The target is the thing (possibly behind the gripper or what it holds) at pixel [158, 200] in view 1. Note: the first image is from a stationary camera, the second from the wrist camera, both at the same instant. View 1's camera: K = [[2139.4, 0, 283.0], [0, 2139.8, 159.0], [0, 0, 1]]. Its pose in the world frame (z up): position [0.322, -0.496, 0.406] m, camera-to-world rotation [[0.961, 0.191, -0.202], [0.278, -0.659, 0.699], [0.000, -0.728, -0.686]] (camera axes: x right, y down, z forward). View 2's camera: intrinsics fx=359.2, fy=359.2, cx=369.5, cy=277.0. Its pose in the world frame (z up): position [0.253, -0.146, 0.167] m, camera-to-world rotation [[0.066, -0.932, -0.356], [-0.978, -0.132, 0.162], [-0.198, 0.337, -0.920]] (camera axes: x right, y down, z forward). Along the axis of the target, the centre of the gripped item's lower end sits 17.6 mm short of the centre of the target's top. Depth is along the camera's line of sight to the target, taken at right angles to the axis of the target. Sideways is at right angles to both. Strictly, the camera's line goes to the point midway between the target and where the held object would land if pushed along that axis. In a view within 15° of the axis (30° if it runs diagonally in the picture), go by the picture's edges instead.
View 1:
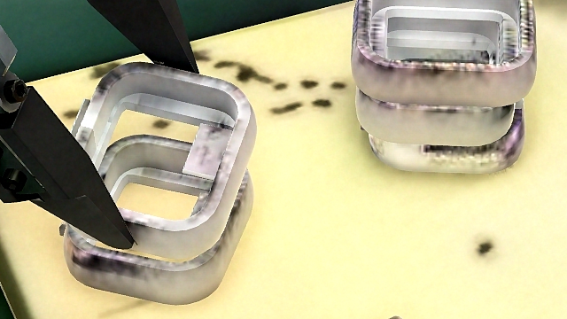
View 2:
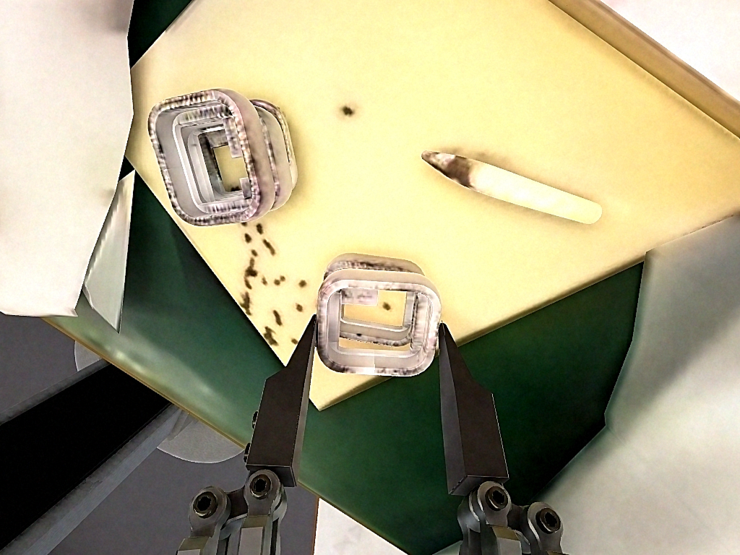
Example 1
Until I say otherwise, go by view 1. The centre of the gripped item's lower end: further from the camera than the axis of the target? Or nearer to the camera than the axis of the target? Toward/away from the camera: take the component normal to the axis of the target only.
nearer

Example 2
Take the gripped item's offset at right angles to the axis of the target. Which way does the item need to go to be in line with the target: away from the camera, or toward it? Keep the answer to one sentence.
It needs to go away from the camera.

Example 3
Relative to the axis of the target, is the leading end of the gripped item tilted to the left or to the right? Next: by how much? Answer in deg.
2° right

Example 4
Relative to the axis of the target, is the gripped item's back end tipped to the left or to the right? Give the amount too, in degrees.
2° left

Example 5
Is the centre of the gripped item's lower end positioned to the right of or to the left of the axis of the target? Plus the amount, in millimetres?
0.6 mm right

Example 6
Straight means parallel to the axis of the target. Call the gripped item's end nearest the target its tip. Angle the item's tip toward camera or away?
toward

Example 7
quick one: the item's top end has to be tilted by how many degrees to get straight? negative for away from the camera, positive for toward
-13°
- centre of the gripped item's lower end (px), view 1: (159, 169)
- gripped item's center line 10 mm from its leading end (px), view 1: (157, 147)
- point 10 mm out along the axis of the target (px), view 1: (157, 173)
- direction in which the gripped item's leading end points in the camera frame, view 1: [0.01, 0.56, 0.83]
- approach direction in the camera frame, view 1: [0.00, 0.73, 0.69]
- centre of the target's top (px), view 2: (370, 305)
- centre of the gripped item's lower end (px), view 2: (377, 318)
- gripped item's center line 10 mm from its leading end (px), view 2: (378, 328)
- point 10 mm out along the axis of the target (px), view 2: (366, 314)
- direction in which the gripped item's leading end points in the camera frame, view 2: [-0.02, -0.31, 0.95]
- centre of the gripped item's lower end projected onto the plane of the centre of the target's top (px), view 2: (383, 301)
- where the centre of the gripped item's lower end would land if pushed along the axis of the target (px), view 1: (162, 219)

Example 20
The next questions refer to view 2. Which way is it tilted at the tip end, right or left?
left

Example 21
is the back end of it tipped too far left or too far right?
right

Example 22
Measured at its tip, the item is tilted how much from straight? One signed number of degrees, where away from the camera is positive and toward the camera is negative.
+7°

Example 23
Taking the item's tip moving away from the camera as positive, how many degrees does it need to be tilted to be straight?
-7°
